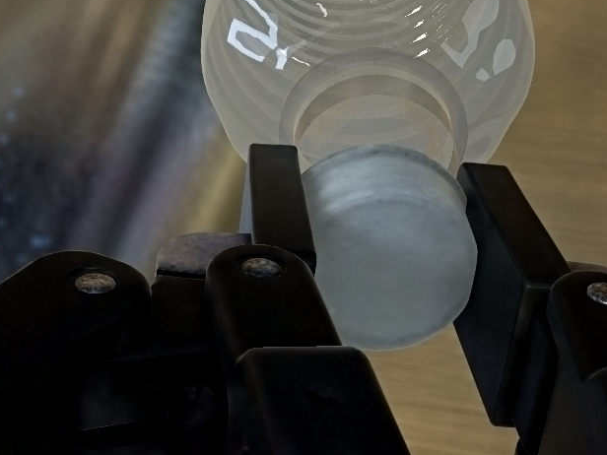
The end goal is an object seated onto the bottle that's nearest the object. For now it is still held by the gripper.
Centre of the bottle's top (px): (375, 169)
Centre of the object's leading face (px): (372, 230)
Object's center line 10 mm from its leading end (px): (381, 267)
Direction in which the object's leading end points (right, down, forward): [-0.01, -0.42, 0.91]
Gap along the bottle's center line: 11 mm
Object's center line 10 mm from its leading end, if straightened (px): (375, 269)
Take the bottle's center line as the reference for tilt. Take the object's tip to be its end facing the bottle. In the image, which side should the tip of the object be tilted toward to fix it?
Right
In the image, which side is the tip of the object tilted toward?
Left
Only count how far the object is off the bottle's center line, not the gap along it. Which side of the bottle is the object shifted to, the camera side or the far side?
The far side, 4 mm.
